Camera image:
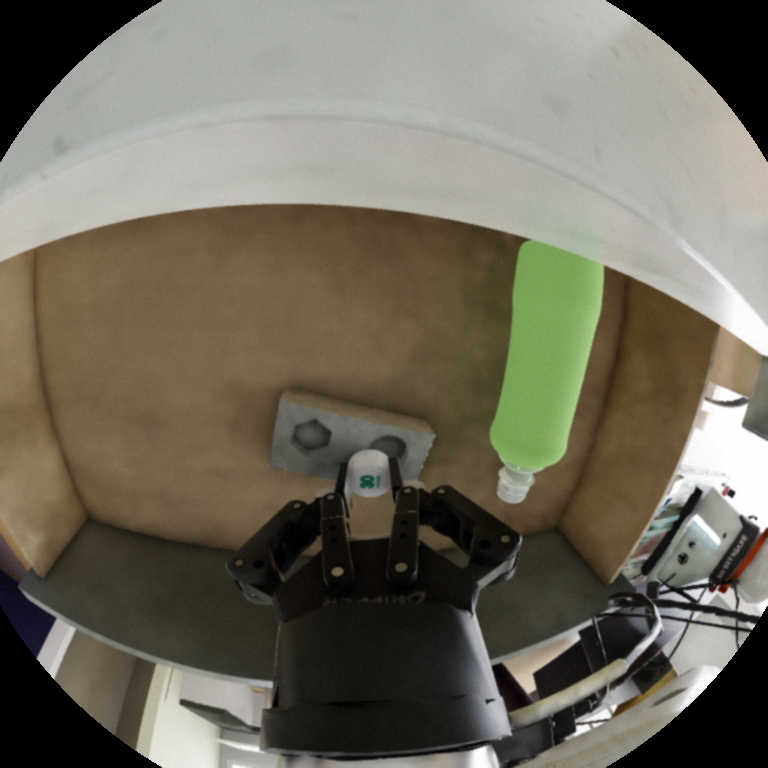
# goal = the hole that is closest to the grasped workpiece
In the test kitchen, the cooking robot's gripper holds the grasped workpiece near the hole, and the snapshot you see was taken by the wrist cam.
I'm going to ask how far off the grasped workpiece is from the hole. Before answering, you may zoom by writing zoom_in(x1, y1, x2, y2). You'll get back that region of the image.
zoom_in(300, 390, 430, 520)
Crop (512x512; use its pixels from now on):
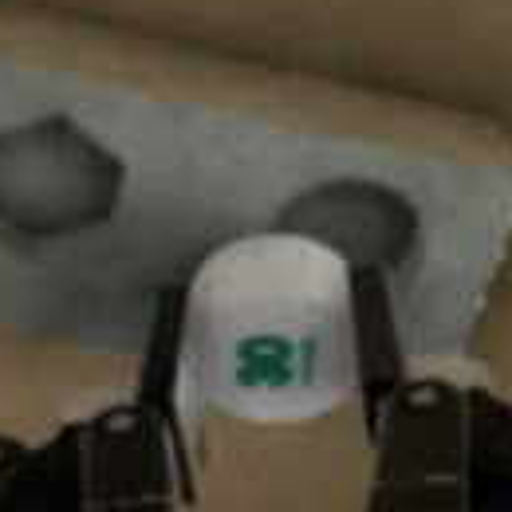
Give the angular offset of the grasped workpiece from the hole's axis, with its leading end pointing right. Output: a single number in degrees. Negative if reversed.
5
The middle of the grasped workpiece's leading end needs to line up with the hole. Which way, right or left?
Right
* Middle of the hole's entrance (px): (343, 253)
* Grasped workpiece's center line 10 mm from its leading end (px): (276, 339)
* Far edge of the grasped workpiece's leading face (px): (292, 362)
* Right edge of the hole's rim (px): (426, 232)
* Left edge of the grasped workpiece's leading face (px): (191, 316)
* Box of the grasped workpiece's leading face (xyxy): [189, 234, 359, 364]
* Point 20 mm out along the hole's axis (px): (361, 314)
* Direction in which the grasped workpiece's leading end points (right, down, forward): [-0.08, -0.41, 0.91]
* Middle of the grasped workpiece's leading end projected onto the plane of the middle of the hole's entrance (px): (269, 276)
